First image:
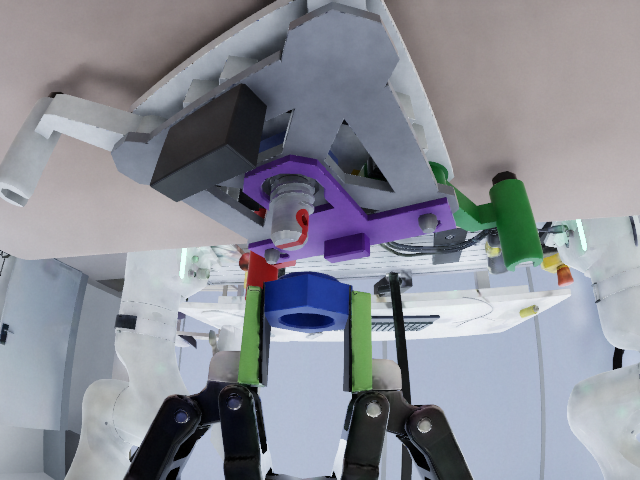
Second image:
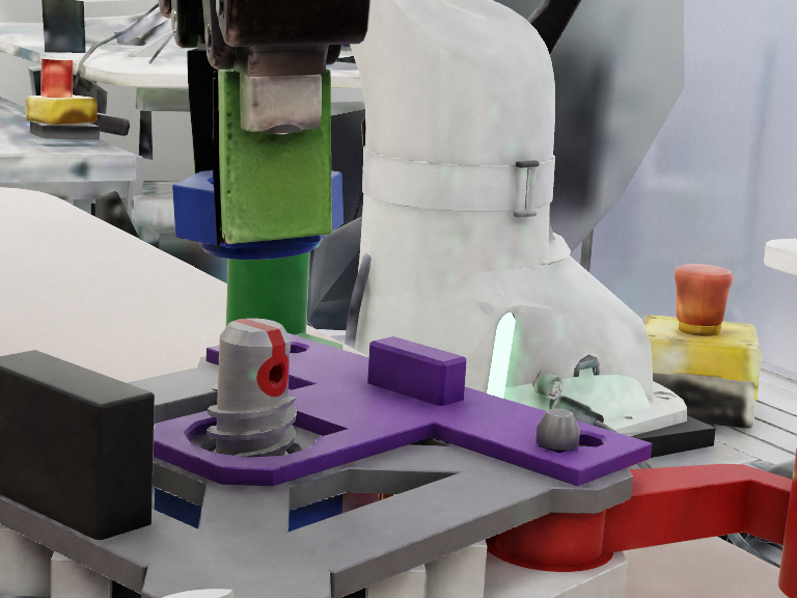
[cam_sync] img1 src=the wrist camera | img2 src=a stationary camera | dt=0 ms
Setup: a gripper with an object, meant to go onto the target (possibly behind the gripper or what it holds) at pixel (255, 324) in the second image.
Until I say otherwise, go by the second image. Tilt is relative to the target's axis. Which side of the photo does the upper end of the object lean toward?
The left.
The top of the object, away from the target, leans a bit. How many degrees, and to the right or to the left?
5° to the left
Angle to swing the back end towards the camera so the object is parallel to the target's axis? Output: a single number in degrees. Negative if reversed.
-1
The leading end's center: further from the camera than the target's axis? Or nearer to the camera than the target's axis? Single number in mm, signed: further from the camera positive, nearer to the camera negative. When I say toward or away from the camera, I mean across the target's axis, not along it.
9
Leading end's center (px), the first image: [308, 284]
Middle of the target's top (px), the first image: [288, 245]
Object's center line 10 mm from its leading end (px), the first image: [307, 307]
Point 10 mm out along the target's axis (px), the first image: [287, 267]
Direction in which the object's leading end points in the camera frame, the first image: [0.02, -0.87, 0.50]
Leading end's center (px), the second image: [261, 247]
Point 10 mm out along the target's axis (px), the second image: [257, 281]
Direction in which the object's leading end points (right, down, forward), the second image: [0.03, 0.97, 0.25]
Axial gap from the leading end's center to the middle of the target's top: 16 mm
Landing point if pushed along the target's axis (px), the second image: [258, 314]
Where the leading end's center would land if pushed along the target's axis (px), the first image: [309, 248]
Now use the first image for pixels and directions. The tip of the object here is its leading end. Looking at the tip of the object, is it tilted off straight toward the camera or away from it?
Away
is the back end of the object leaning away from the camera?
no
